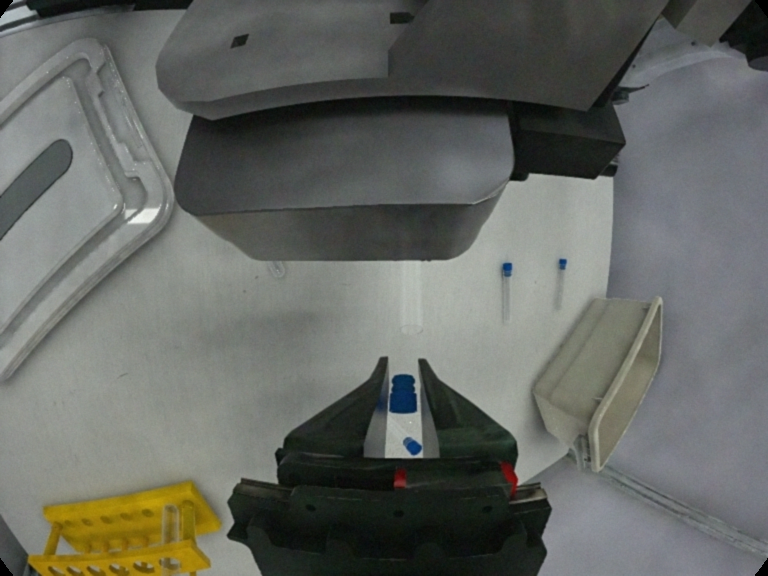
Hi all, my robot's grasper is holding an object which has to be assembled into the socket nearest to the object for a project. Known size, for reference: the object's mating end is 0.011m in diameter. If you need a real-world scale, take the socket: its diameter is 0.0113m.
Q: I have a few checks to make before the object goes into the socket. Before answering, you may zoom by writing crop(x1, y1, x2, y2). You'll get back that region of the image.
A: crop(300, 290, 460, 450)
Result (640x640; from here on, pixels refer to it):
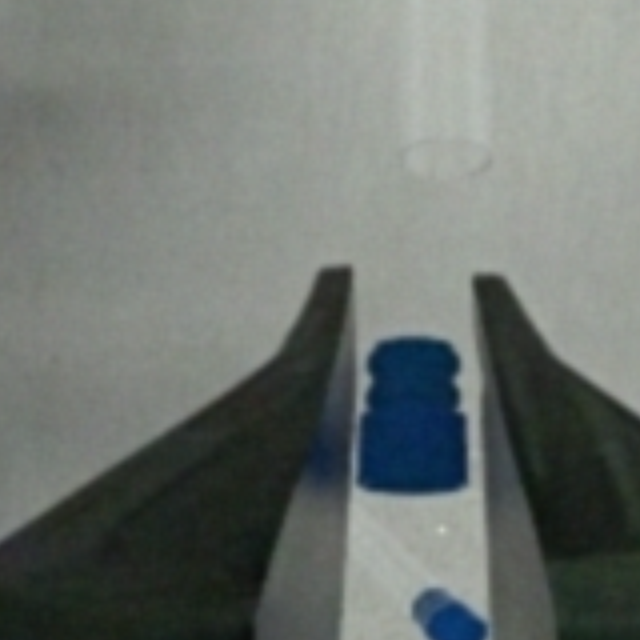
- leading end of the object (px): (413, 347)
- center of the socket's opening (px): (446, 160)
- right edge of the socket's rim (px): (490, 160)
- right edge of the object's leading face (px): (460, 346)
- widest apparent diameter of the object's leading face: 93 px
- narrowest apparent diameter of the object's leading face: 24 px
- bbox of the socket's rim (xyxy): [402, 141, 490, 178]
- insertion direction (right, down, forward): [0.04, -0.84, 0.53]
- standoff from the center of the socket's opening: 26.4 mm
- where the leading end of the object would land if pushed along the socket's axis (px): (416, 144)
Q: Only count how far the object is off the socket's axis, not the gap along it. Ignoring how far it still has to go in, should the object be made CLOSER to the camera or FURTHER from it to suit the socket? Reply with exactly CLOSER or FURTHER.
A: FURTHER
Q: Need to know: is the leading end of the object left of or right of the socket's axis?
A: left
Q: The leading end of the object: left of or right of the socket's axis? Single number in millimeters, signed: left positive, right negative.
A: 3.8
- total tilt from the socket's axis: 2 deg
